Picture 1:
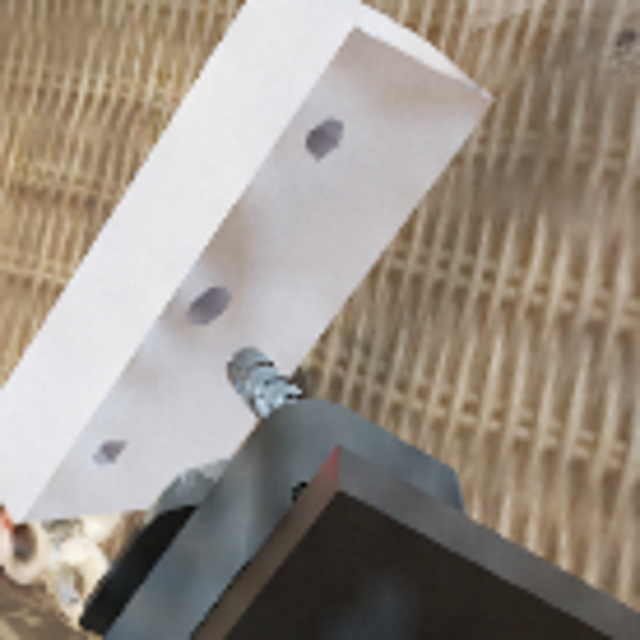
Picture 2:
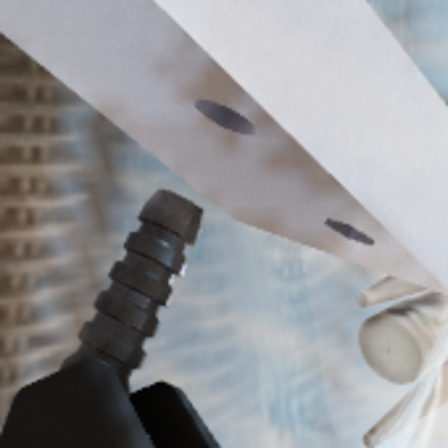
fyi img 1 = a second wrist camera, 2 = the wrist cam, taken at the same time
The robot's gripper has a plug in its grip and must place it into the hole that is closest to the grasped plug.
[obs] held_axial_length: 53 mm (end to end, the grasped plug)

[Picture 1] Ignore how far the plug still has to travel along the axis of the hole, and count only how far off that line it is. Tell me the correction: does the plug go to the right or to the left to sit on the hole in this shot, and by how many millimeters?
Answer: To the right, 2.0 millimeters
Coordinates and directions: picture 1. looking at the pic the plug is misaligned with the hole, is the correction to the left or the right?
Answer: to the right
